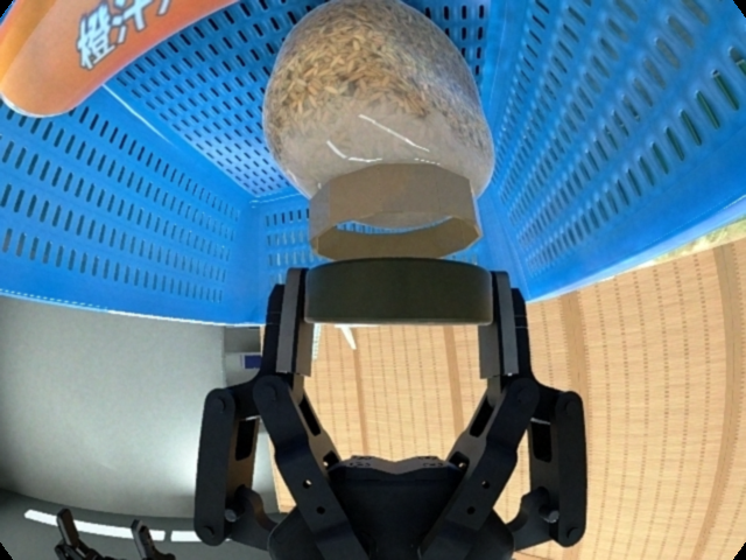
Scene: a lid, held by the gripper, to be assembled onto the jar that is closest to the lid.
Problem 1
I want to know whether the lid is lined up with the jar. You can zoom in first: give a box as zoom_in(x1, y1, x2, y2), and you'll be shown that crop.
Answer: zoom_in(240, 120, 520, 400)
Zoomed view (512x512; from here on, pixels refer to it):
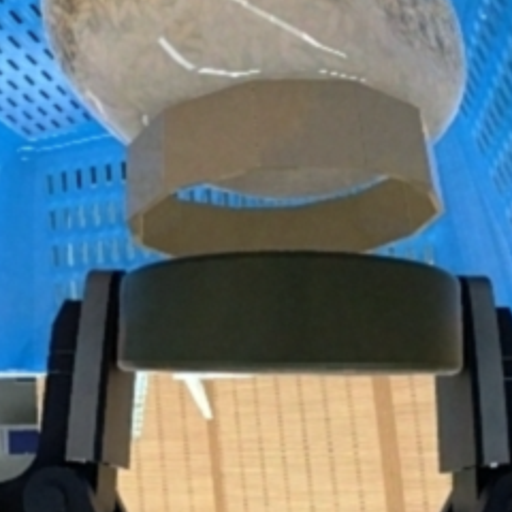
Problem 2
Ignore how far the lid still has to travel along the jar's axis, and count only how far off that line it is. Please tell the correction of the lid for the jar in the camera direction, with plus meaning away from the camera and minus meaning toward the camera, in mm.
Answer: -8 mm
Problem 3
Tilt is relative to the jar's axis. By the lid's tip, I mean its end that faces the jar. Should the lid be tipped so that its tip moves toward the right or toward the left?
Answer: Its tip should move toward the left.
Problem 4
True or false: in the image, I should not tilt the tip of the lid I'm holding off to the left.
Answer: False
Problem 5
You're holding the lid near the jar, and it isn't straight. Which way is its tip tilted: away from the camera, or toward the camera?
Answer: toward
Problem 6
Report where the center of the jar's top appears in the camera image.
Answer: (286,227)
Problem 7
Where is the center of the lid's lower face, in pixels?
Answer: (290,285)
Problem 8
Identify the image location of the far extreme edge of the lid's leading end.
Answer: (292,306)
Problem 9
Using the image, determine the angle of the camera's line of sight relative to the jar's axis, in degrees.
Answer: 72.8°
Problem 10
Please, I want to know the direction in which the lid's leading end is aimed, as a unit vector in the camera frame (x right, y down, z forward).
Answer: [0.02, -0.99, 0.15]
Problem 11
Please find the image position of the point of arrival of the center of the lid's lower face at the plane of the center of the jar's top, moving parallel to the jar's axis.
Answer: (287,240)
